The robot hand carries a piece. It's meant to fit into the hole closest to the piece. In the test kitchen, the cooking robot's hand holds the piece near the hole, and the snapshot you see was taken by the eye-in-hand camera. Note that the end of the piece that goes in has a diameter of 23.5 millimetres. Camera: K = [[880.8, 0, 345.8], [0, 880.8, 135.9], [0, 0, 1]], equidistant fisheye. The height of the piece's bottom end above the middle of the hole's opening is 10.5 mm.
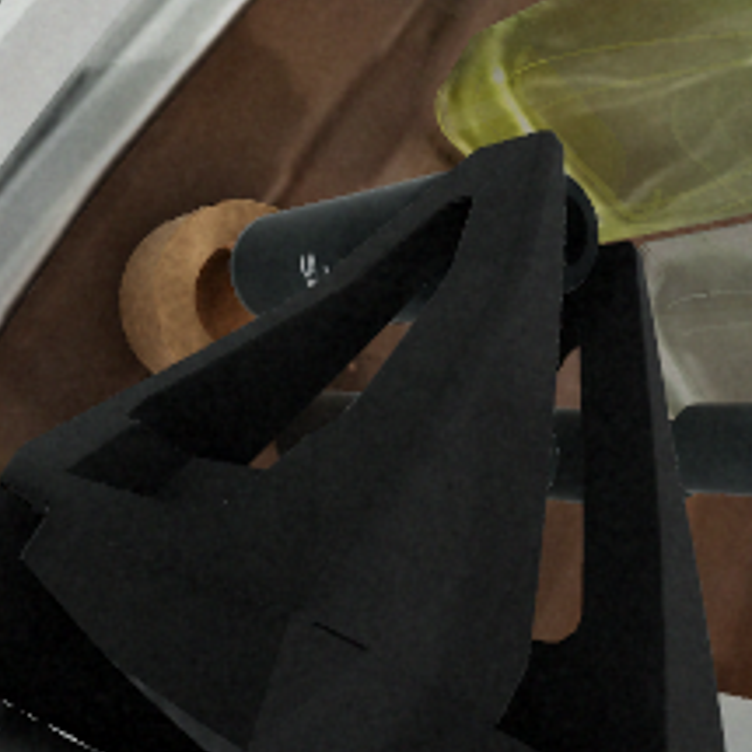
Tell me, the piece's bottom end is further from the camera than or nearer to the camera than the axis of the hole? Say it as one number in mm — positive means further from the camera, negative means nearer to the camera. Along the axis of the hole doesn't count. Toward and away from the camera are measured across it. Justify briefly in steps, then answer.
Leading end at (277, 269), hole at (247, 297)
Gap along the axis ≈ 10.5 mm
Pushed straight in, it lands at (255, 273)
Its miss has a component of 12.3 px further from the camera
Scale that way ≈ 4.09 px/mm
Offset = 12.3 / 4.09 = 3.0 mm
Final answer: 3.0
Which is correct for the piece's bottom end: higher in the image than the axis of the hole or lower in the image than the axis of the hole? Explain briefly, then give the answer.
Leading end at (277, 269), hole at (247, 297)
Gap along the axis ≈ 10.5 mm
Pushed straight in, it lands at (255, 273)
Its miss has a component of 21.5 px toward the top of the picture
Scale that way ≈ 4.52 px/mm
Offset = 21.5 / 4.52 = 4.8 mm
Final answer: higher
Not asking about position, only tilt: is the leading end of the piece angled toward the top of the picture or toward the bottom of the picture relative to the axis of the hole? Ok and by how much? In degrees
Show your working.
Leading end at (277, 269)
20 mm back along its center line: (327, 263)
If it were straight, that would be at (323, 260)
The difference has a component of 3.7 px toward the bottom of the picture
At about 5.21 px/mm, that's 3.7 / 5.21 = 0.7 mm
Its back end leans asin(0.7 / 20) = 2° that way, so its leading end points toward the top of the picture
Final answer: 2 degrees up
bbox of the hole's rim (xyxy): [194, 240, 297, 353]
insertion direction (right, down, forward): [-0.52, 0.22, 0.83]
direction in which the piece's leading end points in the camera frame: [-0.55, 0.19, 0.82]
